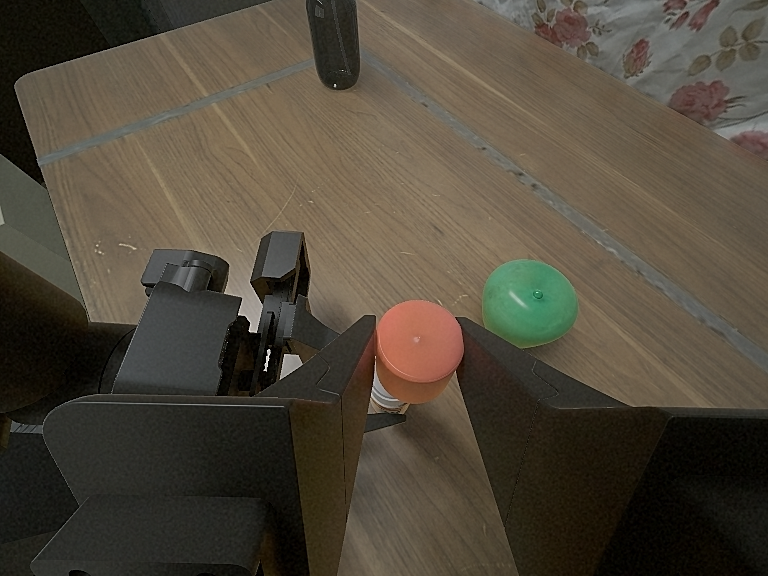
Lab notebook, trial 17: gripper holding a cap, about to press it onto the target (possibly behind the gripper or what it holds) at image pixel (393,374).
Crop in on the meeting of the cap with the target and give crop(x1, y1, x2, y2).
crop(320, 300, 480, 460)
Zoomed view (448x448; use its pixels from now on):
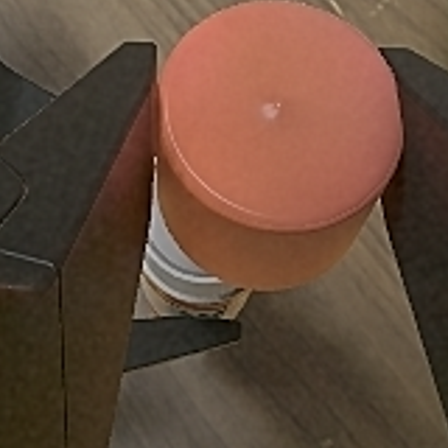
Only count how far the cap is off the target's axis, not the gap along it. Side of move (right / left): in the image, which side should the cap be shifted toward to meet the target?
Left
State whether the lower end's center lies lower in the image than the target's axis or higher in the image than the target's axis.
Lower
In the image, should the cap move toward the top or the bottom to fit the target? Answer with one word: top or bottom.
top
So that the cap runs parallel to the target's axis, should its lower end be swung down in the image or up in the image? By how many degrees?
Up, 6°
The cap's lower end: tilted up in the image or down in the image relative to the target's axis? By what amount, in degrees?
Down, 6°
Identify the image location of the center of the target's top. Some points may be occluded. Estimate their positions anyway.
[205, 207]
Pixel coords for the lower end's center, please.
[260, 181]
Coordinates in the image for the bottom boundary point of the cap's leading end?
[266, 291]
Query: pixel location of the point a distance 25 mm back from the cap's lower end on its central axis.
[280, 103]
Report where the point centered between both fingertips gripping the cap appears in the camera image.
[245, 84]
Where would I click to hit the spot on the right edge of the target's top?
[278, 207]
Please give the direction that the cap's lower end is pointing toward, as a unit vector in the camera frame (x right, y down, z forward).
[-0.01, 0.54, 0.84]
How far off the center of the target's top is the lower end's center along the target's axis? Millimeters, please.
Can't tell exactly from nearly end-on: about 26 to 42 mm. A look from the side would help.
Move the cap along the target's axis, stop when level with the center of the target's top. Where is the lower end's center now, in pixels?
[241, 234]
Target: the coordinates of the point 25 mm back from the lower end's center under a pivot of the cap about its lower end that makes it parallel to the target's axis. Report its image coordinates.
[282, 125]
